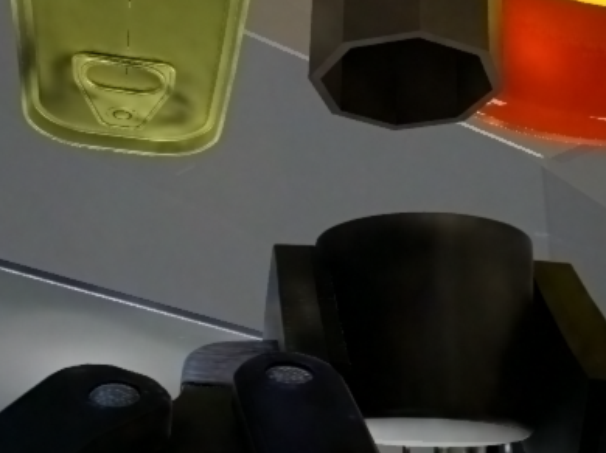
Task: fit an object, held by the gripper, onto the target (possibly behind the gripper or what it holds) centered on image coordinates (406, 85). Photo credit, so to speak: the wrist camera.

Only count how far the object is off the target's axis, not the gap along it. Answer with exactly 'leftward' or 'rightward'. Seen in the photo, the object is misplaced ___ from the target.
rightward
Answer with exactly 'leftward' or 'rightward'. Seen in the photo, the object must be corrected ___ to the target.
leftward
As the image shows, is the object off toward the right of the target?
Yes
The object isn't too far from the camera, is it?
Yes, it is.
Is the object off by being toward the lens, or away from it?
Away from the lens, 21 mm.
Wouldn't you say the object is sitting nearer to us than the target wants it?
No
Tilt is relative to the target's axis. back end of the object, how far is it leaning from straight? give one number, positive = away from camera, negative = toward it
+6°
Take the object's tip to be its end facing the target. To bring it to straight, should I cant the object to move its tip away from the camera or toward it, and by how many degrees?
Tip away from the camera, 6°
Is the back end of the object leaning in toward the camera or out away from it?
away
